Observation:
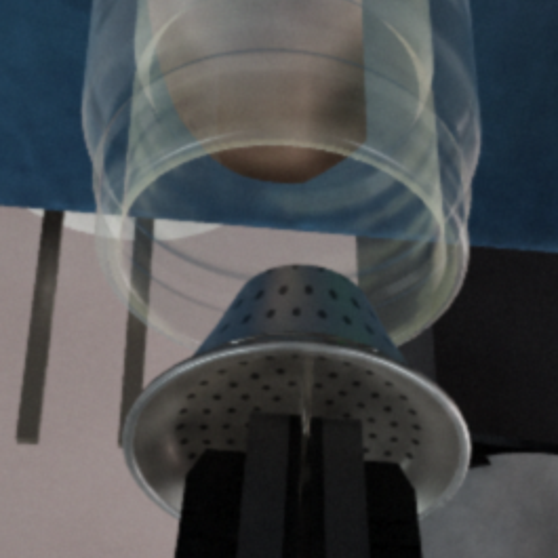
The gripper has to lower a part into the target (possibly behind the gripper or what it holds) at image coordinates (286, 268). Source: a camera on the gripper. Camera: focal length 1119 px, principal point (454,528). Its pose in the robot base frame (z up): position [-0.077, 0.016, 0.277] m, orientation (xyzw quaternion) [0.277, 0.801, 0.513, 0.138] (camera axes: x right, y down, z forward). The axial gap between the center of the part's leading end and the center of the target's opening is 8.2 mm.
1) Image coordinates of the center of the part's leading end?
(303,313)

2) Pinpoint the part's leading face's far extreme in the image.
(302,361)

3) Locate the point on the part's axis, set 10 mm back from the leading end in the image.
(301,365)

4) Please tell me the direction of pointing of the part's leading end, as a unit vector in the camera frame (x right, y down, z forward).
[-0.06, -0.84, 0.54]

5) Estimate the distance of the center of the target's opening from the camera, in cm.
17.6 cm

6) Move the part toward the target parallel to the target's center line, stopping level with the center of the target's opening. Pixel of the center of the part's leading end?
(302,269)

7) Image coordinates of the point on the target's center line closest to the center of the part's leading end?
(286,312)

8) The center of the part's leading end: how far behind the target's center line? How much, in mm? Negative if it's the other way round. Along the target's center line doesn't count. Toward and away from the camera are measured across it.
0.3

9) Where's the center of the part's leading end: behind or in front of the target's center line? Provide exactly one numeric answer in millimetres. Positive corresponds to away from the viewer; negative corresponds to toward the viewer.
0.3

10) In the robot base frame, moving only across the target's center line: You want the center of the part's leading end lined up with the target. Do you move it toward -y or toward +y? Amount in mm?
-y, 1.9 mm

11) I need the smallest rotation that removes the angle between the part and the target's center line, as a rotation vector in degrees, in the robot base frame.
[-6, 4, 0]

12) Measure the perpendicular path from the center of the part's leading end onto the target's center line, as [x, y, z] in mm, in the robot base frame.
[1.6, -1.9, 0.0]

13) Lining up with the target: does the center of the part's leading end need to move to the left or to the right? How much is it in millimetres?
left, 2.5 mm

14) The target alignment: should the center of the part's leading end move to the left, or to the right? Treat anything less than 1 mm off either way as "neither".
left

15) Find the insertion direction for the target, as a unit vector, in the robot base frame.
[0.00, 0.00, -1.00]

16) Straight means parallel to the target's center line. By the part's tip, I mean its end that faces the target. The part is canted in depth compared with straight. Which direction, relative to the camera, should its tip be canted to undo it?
Toward the camera

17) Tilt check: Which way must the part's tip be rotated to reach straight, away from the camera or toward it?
The tip must be rotated 7° toward the camera.
